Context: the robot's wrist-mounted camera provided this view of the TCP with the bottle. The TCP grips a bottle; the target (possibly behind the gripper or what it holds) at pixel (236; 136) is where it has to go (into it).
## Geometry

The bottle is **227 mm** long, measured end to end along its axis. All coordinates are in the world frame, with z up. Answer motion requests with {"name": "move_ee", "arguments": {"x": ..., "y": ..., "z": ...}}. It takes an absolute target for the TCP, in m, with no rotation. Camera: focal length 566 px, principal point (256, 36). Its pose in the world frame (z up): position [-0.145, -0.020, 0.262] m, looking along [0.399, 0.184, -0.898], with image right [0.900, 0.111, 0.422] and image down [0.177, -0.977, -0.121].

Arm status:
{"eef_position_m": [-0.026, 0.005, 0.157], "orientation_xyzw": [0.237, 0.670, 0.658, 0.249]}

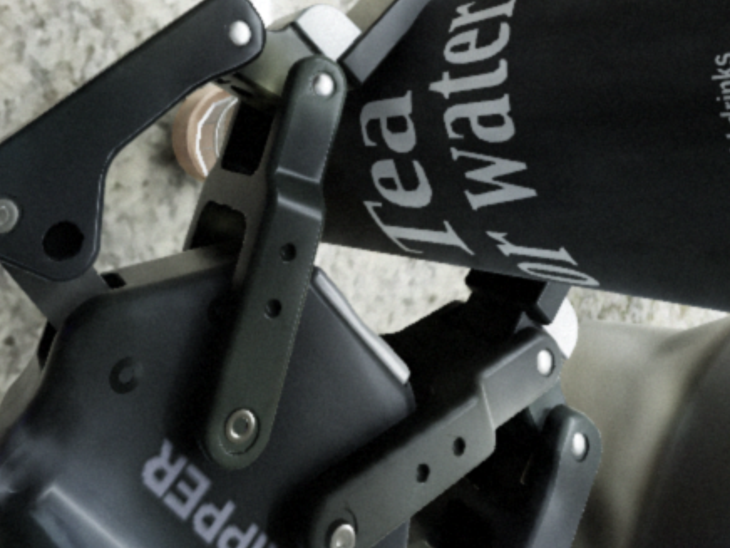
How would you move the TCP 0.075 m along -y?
{"name": "move_ee", "arguments": {"x": -0.026, "y": -0.070, "z": 0.157}}
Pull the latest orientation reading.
[0.237, 0.670, 0.658, 0.249]
